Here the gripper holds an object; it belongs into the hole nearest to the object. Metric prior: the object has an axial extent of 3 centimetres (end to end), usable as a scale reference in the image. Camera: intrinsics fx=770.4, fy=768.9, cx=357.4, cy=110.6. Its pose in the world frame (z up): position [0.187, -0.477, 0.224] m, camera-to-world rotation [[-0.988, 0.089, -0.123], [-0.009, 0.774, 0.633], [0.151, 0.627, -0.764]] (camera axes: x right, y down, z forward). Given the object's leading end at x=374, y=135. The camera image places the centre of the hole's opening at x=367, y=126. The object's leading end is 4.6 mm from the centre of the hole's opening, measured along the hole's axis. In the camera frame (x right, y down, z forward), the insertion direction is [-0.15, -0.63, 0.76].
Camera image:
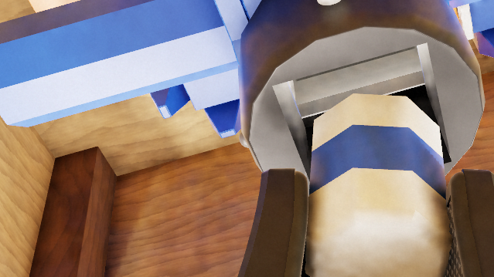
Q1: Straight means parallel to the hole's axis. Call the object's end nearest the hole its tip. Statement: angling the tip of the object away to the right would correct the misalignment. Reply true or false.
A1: false
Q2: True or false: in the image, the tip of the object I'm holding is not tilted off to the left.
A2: True
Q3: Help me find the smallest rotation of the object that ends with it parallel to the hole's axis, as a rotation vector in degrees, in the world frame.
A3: [1, -9, 0]
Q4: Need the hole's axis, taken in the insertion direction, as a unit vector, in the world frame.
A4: [0.00, 0.00, -1.00]
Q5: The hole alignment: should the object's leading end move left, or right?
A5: Left
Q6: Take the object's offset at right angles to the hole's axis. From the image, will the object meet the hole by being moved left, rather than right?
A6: Yes
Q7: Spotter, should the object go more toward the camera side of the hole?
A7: No
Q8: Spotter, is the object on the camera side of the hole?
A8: Yes
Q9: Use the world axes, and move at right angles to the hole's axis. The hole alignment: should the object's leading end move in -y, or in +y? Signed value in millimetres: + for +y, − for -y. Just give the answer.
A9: 2
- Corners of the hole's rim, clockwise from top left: x=271, y=85, x=427, y=42, x=452, y=161, x=315, y=199
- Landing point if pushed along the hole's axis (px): x=370, y=118
